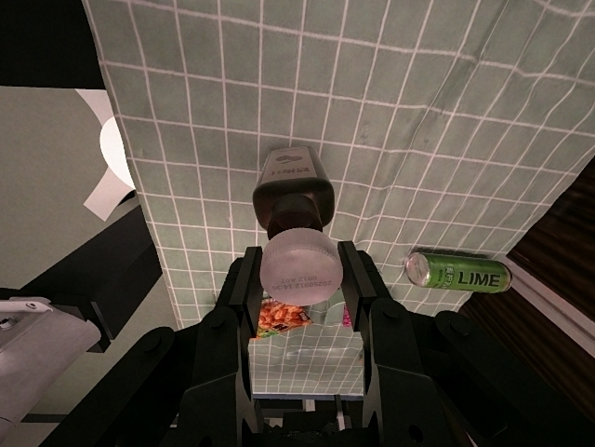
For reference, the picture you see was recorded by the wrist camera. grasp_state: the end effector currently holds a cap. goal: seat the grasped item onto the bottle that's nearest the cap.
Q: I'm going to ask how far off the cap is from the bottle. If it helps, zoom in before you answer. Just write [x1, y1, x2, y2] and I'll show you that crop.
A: [230, 200, 350, 320]
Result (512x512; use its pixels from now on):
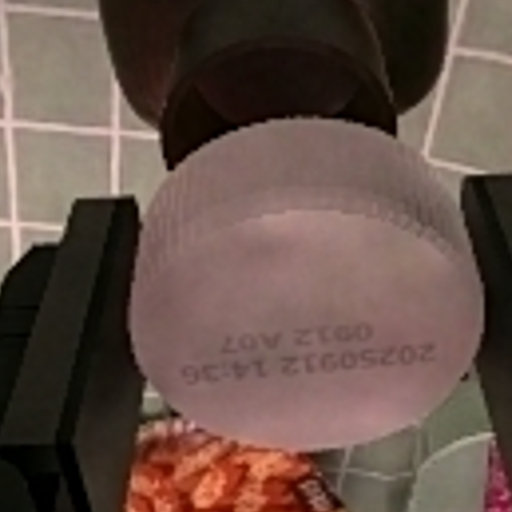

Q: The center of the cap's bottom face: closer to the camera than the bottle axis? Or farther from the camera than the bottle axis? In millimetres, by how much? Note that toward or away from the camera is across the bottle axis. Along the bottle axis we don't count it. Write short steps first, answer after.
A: Leading end at [302, 250], bottle at [279, 141]
Gap along the axis ≈ 18.7 mm
Pushed straight on, it lands at [298, 164]
Its miss has a component of 23.3 px farther from the camera
Scale that way ≈ 5.58 px/mm
Offset = 23.3 / 5.58 = 4.2 mm
=> 4.2 mm farther

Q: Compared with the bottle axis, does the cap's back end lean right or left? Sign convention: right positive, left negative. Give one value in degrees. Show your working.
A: Leading end at [302, 250]
10 mm back along its center line: [306, 307]
If it were straight, that would be at [306, 307]
The difference has a component of 0.0 px left
At about 8.4 px/mm, that's 0.0 / 8.4 = 0.0 mm
Its back end leans asin(0.0 / 10) = 0° that way
=> 0

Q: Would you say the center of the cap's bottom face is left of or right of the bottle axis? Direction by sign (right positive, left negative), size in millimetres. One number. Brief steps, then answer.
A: Leading end at [302, 250], bottle at [279, 141]
Gap along the axis ≈ 18.7 mm
Pushed straight on, it lands at [298, 164]
Its miss has a component of 17.7 px right
Scale that way ≈ 6.85 px/mm
Offset = 17.7 / 6.85 = 2.6 mm
=> 2.6

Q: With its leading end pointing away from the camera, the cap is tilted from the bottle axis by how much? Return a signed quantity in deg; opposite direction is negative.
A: 0
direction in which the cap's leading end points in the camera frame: [-0.02, -0.53, 0.85]
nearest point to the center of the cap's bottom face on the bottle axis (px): [281, 226]
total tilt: 0°
